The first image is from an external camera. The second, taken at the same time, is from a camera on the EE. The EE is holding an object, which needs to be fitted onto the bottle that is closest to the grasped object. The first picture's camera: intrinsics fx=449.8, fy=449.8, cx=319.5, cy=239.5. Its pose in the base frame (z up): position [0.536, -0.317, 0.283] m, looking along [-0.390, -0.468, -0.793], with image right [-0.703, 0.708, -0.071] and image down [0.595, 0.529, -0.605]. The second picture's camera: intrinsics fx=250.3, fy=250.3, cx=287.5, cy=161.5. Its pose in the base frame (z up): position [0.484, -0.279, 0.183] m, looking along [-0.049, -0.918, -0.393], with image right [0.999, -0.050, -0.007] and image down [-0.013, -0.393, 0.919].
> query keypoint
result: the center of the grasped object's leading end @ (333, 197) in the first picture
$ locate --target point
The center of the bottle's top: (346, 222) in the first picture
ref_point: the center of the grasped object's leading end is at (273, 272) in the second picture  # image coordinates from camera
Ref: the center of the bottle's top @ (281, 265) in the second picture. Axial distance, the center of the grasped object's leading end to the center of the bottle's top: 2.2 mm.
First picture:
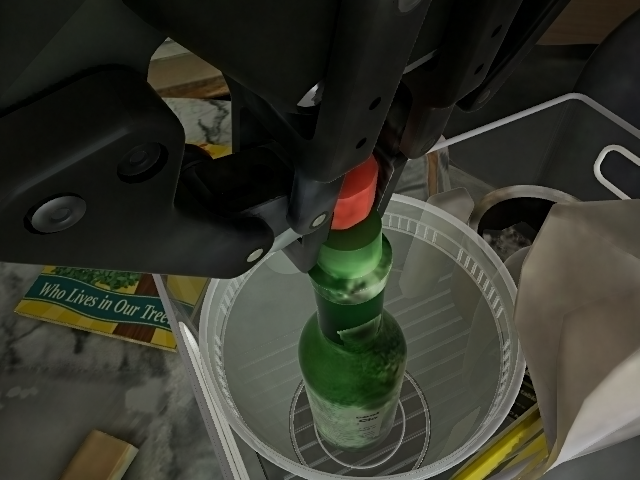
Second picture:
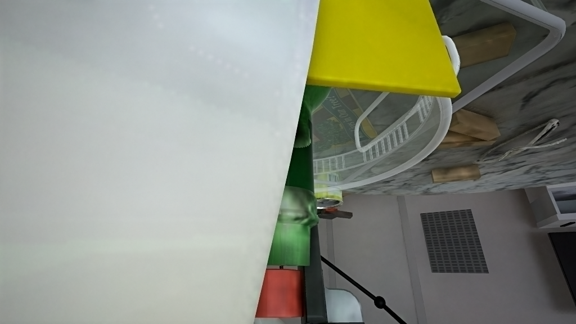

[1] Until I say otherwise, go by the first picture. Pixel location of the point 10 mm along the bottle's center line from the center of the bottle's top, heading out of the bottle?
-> (345, 199)
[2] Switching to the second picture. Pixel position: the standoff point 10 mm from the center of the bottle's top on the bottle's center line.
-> (280, 297)
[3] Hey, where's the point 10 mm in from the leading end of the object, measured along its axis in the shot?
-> (273, 302)
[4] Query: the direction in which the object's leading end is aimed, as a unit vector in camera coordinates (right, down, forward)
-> [-0.01, -0.87, 0.49]
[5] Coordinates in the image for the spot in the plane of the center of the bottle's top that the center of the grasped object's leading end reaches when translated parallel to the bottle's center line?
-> (273, 265)
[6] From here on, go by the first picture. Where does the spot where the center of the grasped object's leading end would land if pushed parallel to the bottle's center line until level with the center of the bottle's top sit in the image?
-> (334, 202)
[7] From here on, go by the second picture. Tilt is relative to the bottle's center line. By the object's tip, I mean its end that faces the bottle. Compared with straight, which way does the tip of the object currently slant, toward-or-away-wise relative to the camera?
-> Away from the camera
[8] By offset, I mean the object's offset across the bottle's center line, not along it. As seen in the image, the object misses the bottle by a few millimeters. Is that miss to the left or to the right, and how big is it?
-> To the left, 3 mm
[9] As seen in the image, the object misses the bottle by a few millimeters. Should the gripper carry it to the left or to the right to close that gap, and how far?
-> To the right, 3 mm
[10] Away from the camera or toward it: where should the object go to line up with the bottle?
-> Toward it
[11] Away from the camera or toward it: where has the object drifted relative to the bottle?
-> Away from it
